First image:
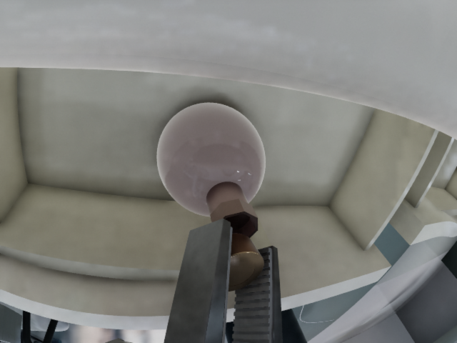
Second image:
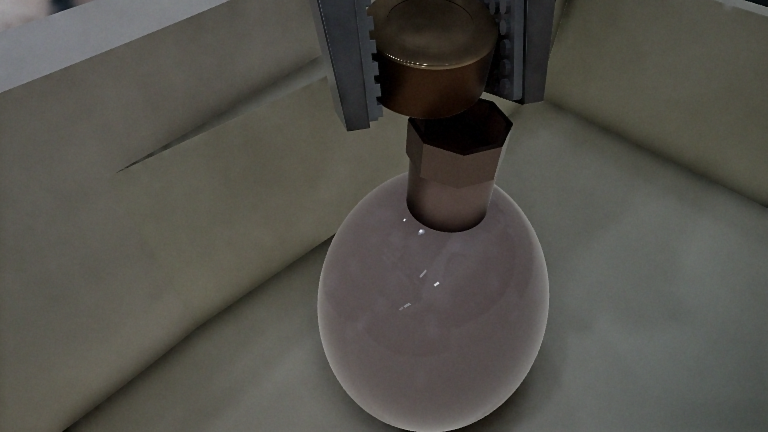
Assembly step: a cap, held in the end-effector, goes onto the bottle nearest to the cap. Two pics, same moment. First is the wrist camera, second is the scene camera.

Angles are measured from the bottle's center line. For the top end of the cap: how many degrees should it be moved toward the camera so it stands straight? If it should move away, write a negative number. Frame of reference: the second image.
-8°
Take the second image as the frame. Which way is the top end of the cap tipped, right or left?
It's tipped right.
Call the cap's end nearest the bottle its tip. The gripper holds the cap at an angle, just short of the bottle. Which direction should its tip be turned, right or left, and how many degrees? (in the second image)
Right, 2 degrees
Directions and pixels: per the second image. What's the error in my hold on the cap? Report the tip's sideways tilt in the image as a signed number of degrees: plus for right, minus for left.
-2°
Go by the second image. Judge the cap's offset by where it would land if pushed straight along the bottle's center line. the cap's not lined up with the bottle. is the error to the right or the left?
to the left
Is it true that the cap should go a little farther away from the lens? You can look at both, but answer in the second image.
No
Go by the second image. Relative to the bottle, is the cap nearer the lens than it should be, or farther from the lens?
Farther
